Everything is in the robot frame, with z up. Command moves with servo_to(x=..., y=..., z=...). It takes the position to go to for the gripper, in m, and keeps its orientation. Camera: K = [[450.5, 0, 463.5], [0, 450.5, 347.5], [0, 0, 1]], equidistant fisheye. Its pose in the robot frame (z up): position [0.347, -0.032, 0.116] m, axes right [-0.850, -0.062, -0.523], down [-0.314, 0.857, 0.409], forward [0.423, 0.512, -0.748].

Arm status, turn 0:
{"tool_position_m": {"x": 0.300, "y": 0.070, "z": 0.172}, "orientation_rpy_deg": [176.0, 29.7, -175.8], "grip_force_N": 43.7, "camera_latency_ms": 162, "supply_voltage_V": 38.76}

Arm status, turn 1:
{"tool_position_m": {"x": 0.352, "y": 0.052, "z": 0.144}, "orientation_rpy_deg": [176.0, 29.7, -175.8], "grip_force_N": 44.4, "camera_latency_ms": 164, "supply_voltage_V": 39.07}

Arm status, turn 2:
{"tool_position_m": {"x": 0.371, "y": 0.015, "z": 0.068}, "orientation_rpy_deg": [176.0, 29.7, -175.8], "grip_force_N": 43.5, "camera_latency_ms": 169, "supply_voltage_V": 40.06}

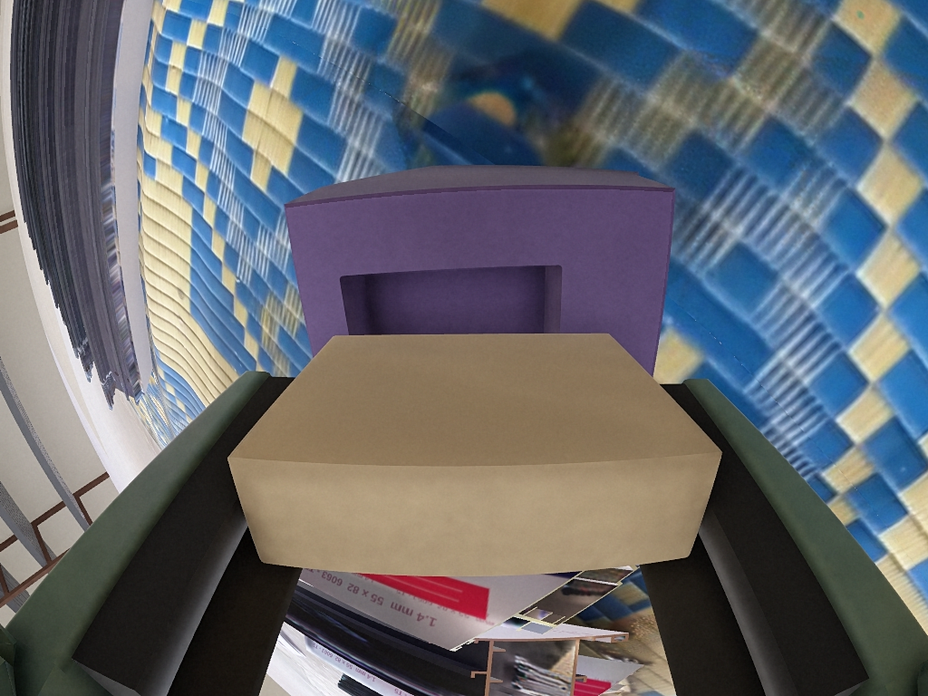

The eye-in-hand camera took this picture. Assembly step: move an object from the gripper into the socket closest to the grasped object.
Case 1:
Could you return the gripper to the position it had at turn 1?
servo_to(x=0.352, y=0.052, z=0.144)
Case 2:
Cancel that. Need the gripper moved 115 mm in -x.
servo_to(x=0.256, y=0.015, z=0.068)
